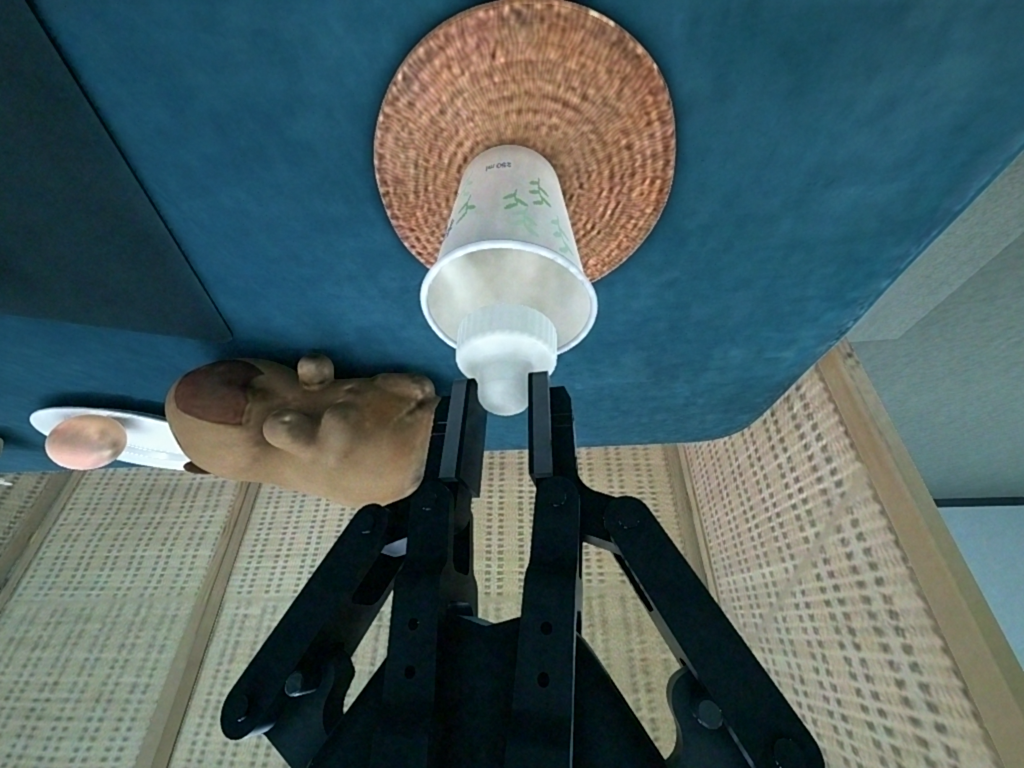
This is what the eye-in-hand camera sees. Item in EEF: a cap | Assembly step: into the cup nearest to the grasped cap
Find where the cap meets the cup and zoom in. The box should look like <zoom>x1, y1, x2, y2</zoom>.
<zoom>360, 130, 730, 500</zoom>
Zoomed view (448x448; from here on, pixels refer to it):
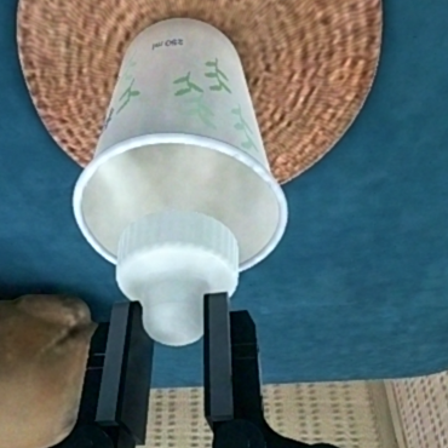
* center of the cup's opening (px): (182, 222)
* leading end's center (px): (178, 250)
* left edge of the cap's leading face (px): (118, 248)
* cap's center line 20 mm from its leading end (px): (176, 302)
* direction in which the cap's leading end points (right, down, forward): [0.03, -0.85, 0.52]
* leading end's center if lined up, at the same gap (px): (182, 256)
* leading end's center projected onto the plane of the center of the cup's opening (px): (178, 217)
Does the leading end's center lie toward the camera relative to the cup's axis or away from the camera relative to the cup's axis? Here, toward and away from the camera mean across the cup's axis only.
toward
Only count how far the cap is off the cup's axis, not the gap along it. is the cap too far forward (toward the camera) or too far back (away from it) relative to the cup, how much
too far forward, 2.9 mm
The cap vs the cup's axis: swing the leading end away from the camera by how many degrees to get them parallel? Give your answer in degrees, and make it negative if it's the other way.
-1
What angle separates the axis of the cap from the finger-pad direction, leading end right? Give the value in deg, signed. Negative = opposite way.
0
